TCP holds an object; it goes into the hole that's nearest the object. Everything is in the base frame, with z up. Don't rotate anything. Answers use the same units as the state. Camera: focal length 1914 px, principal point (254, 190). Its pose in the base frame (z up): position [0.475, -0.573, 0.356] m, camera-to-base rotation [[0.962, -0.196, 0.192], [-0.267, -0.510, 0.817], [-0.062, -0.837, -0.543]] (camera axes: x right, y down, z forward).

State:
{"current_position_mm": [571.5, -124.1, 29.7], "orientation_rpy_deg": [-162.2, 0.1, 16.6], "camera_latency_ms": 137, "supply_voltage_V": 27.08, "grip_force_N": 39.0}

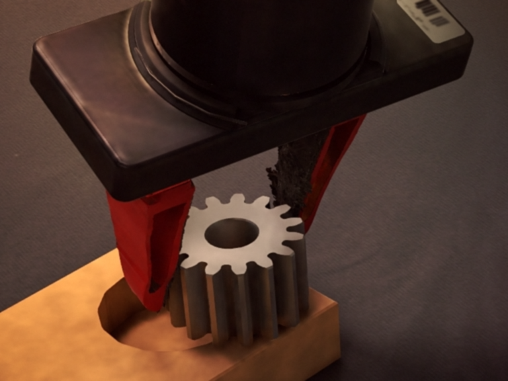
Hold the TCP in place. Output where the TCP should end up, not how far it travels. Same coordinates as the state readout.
[571.5, -124.1, 29.7]
